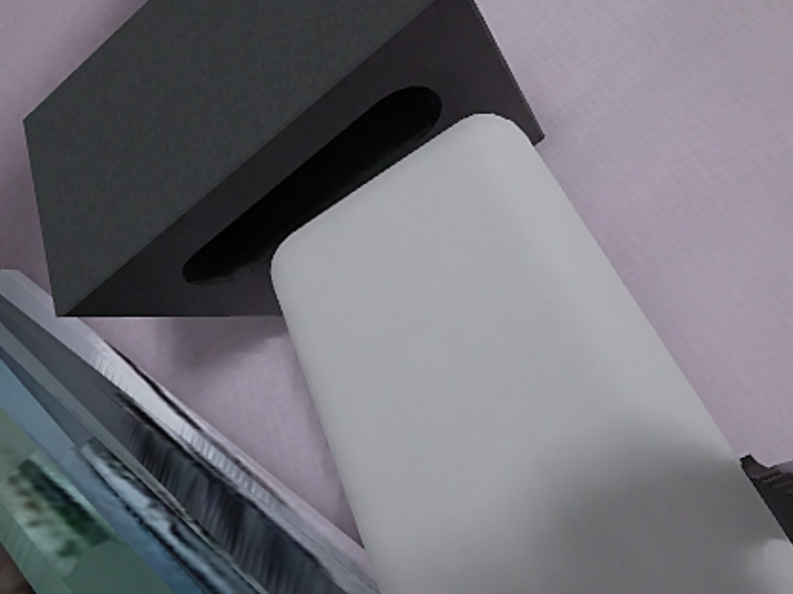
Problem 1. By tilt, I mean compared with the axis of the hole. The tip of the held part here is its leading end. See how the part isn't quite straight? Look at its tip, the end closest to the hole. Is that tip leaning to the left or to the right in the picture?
Right
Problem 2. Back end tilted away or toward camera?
away
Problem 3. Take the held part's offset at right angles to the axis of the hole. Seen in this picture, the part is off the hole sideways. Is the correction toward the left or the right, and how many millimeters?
Toward the left, 14.5 mm
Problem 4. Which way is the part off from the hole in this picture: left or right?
right
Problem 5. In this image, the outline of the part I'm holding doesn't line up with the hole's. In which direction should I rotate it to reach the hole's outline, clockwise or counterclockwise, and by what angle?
Clockwise, 3°.
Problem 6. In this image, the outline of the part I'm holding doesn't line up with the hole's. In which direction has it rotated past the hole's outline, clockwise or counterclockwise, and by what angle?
Counterclockwise, 3°.
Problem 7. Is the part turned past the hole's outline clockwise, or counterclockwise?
counterclockwise
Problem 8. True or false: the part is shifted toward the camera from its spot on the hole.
False
